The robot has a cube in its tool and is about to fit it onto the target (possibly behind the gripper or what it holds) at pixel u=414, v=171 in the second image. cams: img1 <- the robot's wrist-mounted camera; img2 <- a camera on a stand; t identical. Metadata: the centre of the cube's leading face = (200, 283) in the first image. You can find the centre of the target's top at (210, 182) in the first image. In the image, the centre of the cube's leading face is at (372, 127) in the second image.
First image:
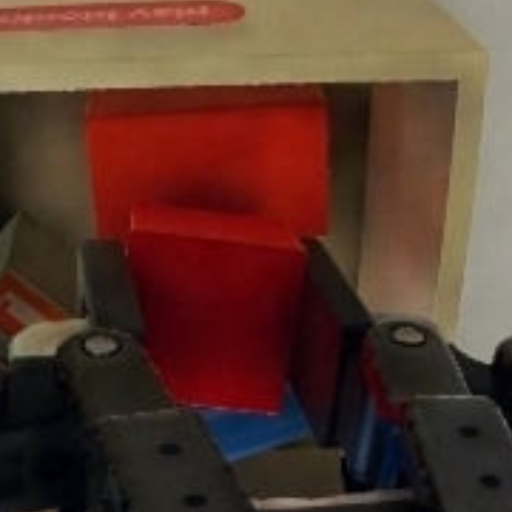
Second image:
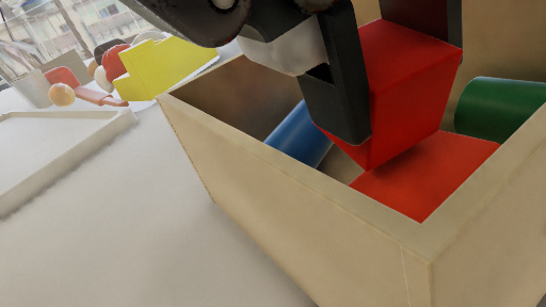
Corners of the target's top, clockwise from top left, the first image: (82, 121), (329, 102), (329, 239), (98, 256)
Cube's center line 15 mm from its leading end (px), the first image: (204, 304)
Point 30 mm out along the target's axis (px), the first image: (221, 255)
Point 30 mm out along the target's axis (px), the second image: (406, 83)
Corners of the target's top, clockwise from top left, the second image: (328, 198), (414, 123), (503, 142), (414, 243)
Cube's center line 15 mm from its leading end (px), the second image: (376, 90)
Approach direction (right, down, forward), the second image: [0.30, 0.80, 0.52]
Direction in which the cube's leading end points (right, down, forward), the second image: [0.13, 0.69, 0.72]
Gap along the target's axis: 10.1 mm
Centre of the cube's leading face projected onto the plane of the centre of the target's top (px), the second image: (376, 151)
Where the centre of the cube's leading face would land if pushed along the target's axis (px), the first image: (198, 258)
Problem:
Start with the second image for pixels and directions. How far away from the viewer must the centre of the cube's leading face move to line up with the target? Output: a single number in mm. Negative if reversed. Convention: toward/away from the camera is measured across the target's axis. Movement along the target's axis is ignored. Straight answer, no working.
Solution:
-13.2
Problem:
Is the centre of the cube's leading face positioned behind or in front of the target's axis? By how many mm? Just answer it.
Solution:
Behind, 13.2 mm
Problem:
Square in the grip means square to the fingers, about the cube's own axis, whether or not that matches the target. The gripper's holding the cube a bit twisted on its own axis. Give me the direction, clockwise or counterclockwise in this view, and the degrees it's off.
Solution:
Clockwise, 6°
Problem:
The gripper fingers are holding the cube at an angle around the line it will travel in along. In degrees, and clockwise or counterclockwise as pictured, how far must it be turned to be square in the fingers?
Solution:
6 degrees, counterclockwise
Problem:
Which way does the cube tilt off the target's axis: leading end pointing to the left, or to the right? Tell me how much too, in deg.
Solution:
Left, 12°
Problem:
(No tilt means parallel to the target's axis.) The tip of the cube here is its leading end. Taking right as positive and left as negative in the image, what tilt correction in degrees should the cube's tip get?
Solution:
12°
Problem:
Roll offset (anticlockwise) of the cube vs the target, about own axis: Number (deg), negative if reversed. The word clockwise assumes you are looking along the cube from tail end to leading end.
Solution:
-12
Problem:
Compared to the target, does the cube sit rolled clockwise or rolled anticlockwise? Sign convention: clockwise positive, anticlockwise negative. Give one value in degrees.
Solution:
12
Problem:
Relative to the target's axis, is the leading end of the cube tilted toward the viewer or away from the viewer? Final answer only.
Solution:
Away
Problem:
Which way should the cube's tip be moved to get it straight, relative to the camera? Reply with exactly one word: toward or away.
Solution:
toward
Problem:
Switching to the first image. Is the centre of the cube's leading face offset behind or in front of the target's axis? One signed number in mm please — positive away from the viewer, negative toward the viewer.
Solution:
16.7
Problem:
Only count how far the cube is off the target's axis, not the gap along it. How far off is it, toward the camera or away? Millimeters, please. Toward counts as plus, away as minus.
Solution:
-16.7 mm
